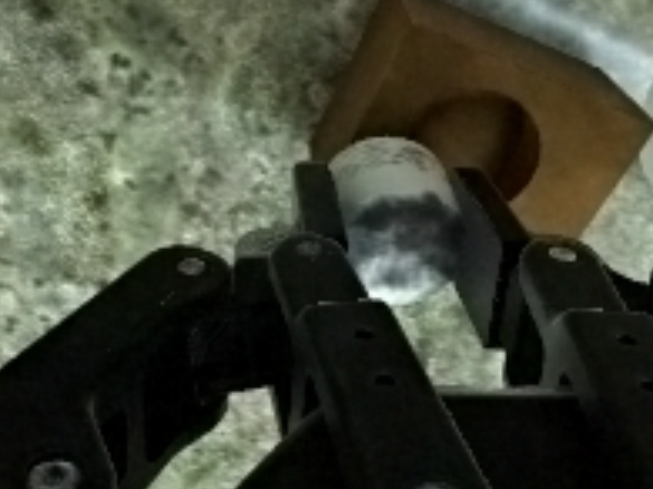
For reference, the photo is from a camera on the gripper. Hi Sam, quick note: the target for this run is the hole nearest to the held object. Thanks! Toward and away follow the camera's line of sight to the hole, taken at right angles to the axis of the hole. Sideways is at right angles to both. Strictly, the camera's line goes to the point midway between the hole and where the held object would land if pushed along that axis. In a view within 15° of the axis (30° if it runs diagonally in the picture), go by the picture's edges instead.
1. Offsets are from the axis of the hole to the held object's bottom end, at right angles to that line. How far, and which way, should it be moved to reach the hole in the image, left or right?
20 mm right
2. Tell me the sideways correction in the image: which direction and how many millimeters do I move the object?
Right, 20 mm
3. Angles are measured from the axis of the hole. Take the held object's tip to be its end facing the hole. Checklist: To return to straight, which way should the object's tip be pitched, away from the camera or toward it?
The tip should be pitched 5° away from the camera.
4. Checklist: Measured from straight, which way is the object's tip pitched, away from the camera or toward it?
The tip is pitched 5° toward the camera.
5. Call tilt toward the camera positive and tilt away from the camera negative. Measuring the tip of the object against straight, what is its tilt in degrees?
+5°
